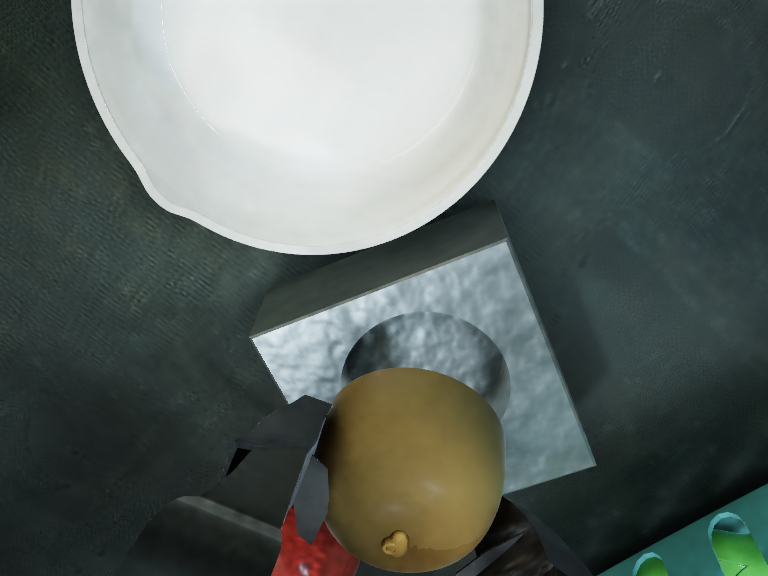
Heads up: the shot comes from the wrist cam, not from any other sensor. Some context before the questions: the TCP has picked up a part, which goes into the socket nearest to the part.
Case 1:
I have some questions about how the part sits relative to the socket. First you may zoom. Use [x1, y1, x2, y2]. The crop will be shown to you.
[180, 106, 650, 576]
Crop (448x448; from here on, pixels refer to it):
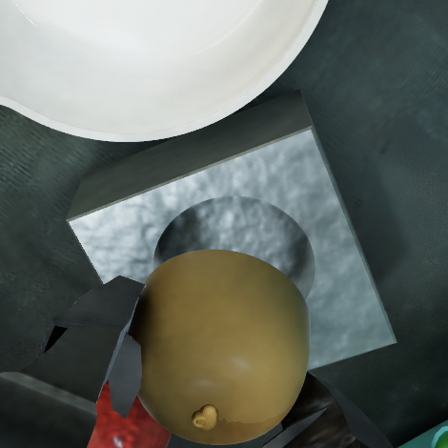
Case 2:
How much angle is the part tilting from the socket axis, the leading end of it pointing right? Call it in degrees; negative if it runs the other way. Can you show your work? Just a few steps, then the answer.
Leading end at [221, 314]
30 mm back along its center line: [207, 409]
If it were straight, that would be at [221, 394]
The difference has a component of 14.9 px left
At about 4.41 px/mm, that's 14.9 / 4.41 = 3.4 mm
Its tail end leans asin(3.4 / 30) = 7° that way, so its leading end points right
So: 7
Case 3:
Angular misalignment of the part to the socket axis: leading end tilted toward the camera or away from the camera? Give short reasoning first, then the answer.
Leading end at [221, 314]
30 mm back along its center line: [207, 409]
If it were straight, that would be at [221, 394]
The difference has a component of 16.9 px away from the camera
At about 3.42 px/mm, that's 16.9 / 3.42 = 4.9 mm
Its tail end leans asin(4.9 / 30) = 9° that way, so its leading end points toward the camera
So: Toward
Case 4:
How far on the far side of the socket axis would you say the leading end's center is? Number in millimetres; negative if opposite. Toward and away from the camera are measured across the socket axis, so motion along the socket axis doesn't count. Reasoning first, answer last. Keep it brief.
Leading end at [221, 314], socket at [232, 269]
Gap along the axis ≈ 37.6 mm
Pushed straight in, it lands at [220, 242]
Its miss has a component of 27.5 px toward the camera
Scale that way ≈ 2.75 px/mm
Offset = 27.5 / 2.75 = 10.0 mm
So: -10.0
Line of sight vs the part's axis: 46°
